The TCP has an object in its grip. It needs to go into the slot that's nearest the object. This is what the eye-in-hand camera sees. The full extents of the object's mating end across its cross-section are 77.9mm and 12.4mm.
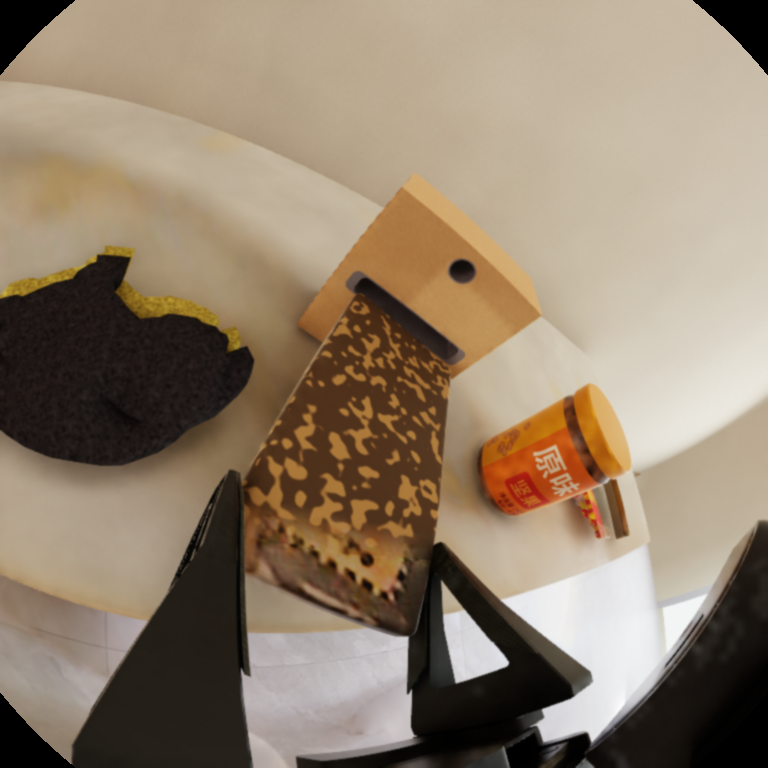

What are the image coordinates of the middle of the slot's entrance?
(408,320)
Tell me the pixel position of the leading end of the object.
(403,336)
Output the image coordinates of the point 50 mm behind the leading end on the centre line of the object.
(387,388)
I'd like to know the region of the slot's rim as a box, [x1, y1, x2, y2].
[351, 275, 460, 361]
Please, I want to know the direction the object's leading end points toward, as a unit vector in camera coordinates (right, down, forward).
[0.20, -0.63, 0.75]
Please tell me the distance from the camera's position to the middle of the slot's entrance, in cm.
21.6 cm
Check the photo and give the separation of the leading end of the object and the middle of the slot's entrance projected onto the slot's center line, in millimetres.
11.9 mm
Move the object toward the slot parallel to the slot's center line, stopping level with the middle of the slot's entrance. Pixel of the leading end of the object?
(406,325)
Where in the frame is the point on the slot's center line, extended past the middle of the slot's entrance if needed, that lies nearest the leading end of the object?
(405,331)
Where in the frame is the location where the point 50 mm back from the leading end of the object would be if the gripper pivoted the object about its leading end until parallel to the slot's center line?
(386,395)
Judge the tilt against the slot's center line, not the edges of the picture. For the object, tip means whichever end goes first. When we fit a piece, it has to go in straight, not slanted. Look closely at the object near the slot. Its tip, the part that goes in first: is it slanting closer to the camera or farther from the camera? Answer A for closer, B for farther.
B
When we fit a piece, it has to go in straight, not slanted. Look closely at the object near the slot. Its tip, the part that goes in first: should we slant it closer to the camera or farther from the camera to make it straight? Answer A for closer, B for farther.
A
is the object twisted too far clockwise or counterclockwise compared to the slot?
clockwise
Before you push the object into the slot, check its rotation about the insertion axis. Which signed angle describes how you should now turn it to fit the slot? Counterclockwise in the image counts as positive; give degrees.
+2°
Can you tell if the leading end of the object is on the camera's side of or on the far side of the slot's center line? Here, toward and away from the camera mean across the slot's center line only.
Far side
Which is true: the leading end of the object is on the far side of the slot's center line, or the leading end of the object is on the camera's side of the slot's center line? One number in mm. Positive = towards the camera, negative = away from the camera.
-4.2
